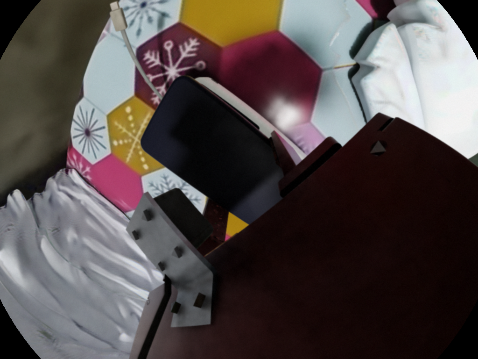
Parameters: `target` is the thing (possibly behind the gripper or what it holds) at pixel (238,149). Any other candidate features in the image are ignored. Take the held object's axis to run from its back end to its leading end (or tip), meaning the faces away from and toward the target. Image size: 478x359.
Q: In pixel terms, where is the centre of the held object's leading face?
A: (232, 164)
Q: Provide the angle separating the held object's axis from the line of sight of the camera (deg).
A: 27
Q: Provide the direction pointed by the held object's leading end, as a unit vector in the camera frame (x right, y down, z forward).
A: [0.08, -0.51, 0.86]
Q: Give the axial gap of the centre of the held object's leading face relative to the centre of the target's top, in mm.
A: 25.7
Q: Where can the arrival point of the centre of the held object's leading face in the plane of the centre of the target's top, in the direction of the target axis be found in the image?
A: (236, 152)
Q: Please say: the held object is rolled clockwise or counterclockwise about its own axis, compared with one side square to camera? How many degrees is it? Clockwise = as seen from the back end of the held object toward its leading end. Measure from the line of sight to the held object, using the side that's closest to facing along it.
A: 26° clockwise
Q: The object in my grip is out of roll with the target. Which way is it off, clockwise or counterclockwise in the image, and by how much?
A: Clockwise, by 2°.
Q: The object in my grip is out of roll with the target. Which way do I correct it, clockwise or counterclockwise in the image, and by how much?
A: Counterclockwise, by 2°.
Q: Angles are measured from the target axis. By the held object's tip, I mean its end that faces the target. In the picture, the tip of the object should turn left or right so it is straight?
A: right
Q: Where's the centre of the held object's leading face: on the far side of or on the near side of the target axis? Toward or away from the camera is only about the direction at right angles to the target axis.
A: far side
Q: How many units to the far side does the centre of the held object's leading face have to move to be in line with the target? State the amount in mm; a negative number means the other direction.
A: -3.1
